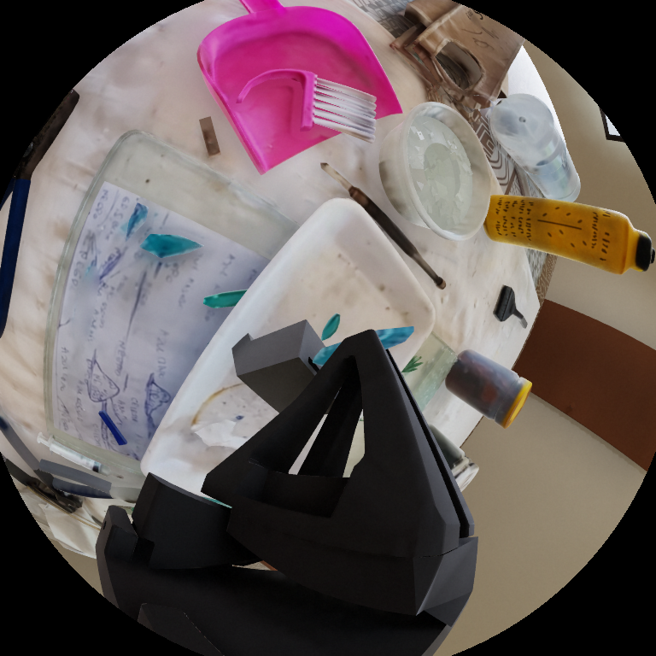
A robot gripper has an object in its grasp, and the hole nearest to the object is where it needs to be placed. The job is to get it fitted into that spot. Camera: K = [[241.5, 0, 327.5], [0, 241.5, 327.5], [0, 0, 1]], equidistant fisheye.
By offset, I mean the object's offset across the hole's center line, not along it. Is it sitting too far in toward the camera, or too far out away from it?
Too far in toward the camera
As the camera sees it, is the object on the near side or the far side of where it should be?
the near side
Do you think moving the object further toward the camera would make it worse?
Yes
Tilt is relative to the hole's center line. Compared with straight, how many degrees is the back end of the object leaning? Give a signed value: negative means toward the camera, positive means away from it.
-13°
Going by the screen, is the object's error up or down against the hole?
The error is up on the screen.
